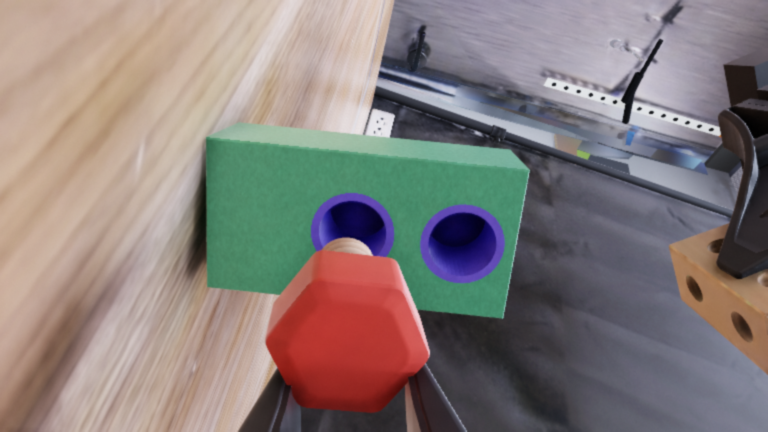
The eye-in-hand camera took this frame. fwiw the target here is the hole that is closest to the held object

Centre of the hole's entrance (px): (352, 233)
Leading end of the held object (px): (345, 262)
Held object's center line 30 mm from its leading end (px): (348, 337)
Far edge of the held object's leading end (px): (338, 287)
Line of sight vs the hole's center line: 20.3°
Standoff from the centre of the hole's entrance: 18.7 mm
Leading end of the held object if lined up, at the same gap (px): (343, 262)
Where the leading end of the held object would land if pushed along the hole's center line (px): (354, 233)
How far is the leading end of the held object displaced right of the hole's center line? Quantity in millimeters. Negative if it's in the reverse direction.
0.4
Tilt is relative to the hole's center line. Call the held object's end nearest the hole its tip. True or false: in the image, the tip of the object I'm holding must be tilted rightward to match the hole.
True
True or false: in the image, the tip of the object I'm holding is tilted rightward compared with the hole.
False
